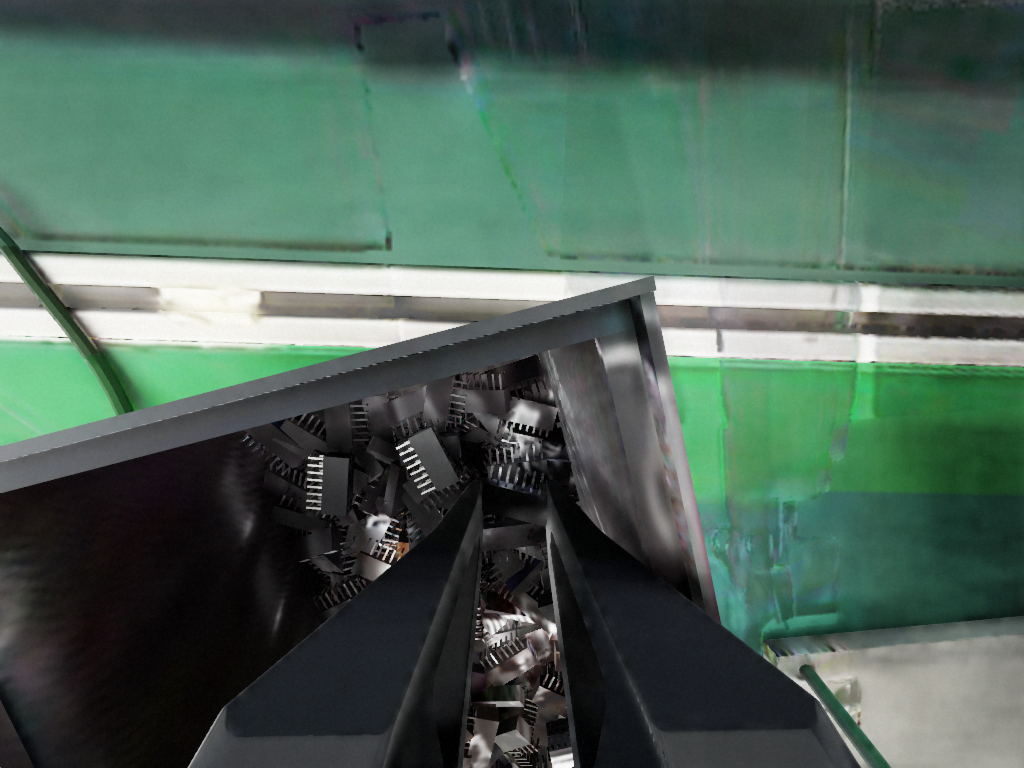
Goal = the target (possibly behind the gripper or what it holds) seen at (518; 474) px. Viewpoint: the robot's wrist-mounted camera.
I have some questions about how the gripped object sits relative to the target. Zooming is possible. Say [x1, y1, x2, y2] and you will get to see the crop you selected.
[450, 460, 570, 580]
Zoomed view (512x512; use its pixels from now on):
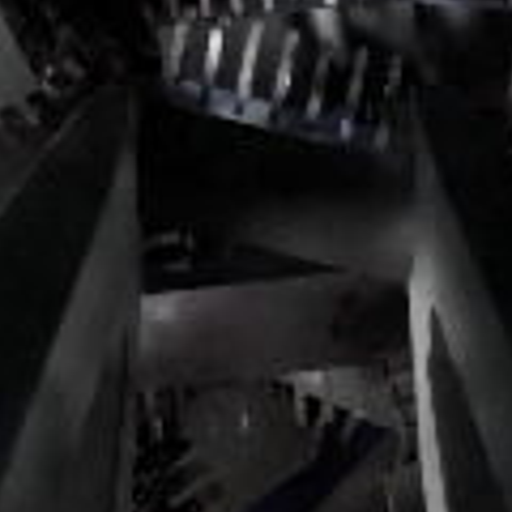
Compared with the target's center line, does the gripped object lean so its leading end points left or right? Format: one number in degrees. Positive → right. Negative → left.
+8
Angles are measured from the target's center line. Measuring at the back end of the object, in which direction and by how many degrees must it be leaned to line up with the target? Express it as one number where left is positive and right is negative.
-8°
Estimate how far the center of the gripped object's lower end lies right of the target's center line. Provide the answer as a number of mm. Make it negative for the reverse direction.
-0.5
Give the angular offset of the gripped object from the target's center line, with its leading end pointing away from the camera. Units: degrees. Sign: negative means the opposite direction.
+4
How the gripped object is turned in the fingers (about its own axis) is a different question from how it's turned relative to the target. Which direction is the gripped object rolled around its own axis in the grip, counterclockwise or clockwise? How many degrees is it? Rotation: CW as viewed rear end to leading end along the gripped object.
12 degrees clockwise
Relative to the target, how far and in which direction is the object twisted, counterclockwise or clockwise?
It's twisted 18° clockwise.
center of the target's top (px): (291, 62)
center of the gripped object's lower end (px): (292, 127)
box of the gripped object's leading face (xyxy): [137, 6, 437, 249]
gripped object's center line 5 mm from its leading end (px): (284, 153)
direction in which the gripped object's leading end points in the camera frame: [0.13, -0.08, 0.99]
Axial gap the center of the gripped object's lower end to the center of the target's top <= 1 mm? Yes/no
no
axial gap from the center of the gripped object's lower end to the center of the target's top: 12.9 mm
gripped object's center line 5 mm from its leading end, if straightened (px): (295, 157)
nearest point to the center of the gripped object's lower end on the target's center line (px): (298, 129)
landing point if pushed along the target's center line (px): (285, 61)
